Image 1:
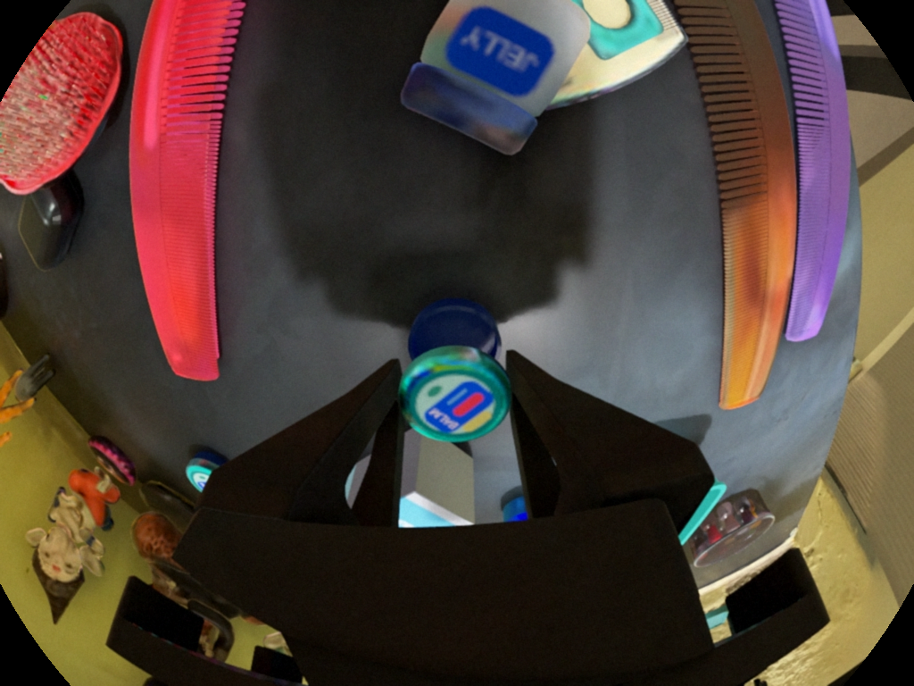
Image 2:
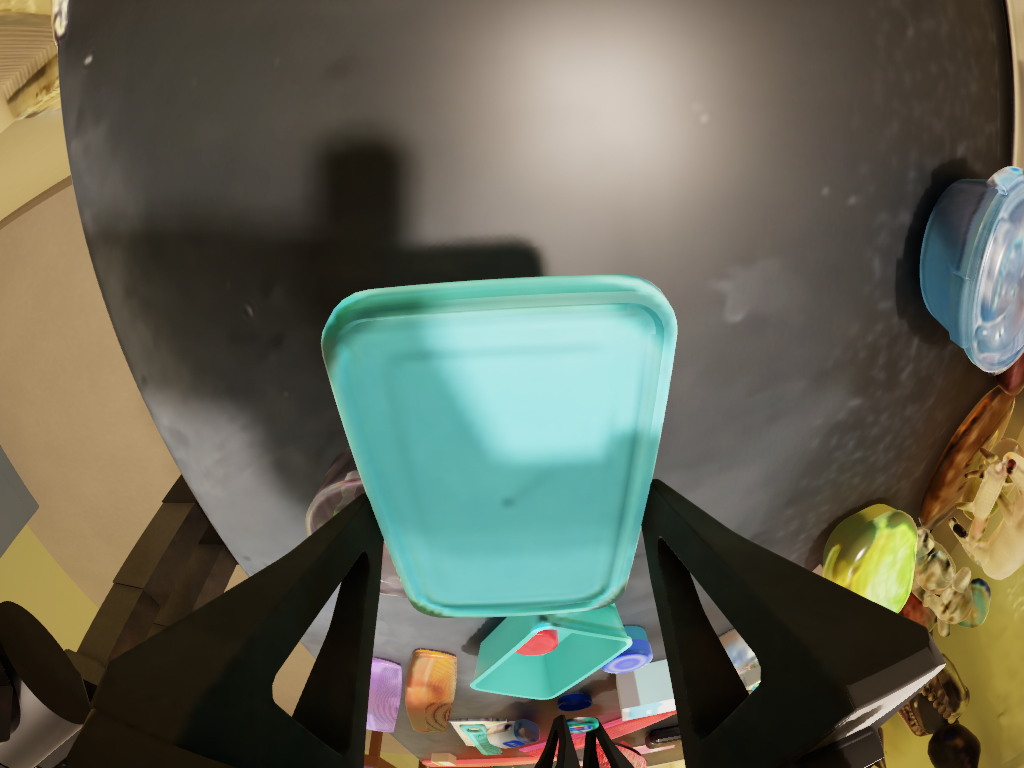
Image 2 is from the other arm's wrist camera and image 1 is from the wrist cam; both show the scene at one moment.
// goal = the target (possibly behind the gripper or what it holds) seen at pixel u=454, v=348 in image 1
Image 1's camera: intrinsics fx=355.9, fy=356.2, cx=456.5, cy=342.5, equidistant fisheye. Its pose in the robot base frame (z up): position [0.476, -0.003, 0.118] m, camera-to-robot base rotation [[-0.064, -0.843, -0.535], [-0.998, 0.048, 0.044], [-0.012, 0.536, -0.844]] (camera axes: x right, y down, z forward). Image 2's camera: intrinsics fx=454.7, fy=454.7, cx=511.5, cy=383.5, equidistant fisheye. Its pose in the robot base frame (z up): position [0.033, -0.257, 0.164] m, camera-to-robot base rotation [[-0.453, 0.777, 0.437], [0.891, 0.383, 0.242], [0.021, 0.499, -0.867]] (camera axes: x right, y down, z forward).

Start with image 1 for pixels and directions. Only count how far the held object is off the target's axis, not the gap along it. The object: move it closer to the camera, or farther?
Closer
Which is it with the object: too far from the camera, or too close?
Too far from the camera, 4.1 mm.
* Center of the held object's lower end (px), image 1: x=455, y=392
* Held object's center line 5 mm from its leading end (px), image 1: x=455, y=402
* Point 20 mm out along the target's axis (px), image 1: x=453, y=382
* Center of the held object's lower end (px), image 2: x=579, y=722
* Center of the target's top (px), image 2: x=574, y=705
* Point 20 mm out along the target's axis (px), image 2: x=576, y=723
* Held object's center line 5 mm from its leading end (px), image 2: x=579, y=727
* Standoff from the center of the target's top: 20.2 mm
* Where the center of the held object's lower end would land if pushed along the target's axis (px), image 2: x=577, y=704
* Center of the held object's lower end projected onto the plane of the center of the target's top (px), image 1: x=455, y=357
